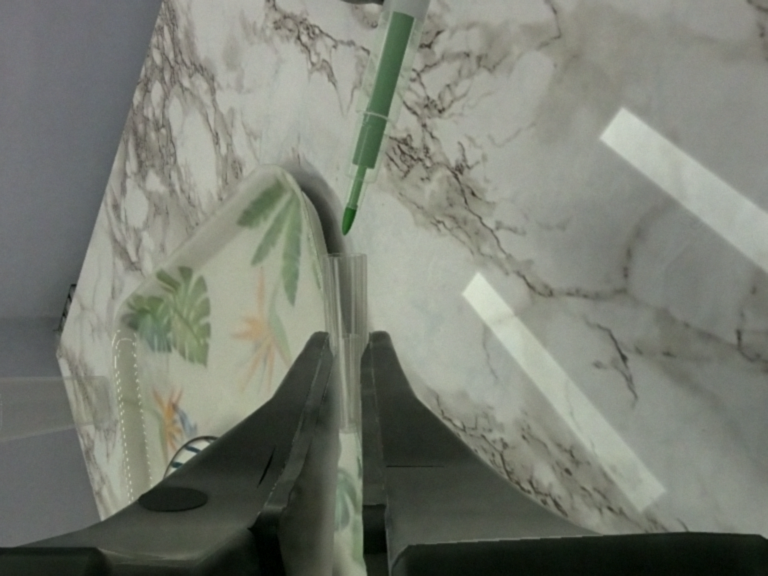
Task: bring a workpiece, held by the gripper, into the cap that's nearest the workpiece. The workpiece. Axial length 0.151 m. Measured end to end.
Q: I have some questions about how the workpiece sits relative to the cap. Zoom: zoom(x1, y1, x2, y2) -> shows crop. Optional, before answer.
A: zoom(270, 140, 430, 300)
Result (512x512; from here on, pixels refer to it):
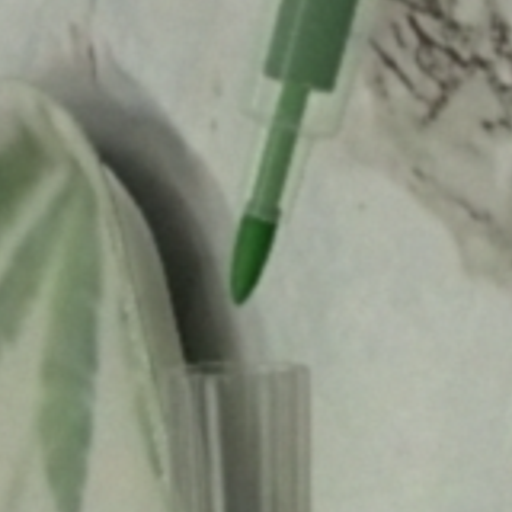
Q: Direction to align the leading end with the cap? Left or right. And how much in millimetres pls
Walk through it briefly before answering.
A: Leading end at (237, 305), cap at (236, 368)
Gap along the axis ≈ 4.6 mm
Pushed straight in, it lands at (238, 370)
Its miss has a component of 1.9 px right
Scale that way ≈ 14.17 px/mm
Offset = 1.9 / 14.17 = 0.1 mm
Answer: left, 0.1 mm
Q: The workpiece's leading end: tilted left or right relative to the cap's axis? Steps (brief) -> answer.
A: Leading end at (237, 305)
10 mm back along its center line: (274, 167)
If it were straight, that would be at (233, 161)
The difference has a component of 41.5 px right
At about 14.41 px/mm, that's 41.5 / 14.41 = 2.9 mm
Its back end leans asin(2.9 / 10) = 17° that way, so its leading end points left
Answer: left
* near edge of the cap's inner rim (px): (237, 373)
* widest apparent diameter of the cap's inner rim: 119 px
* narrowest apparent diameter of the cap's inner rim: 10 px
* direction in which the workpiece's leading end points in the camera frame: [-0.27, 0.96, 0.08]
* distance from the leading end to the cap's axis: 1.8 mm
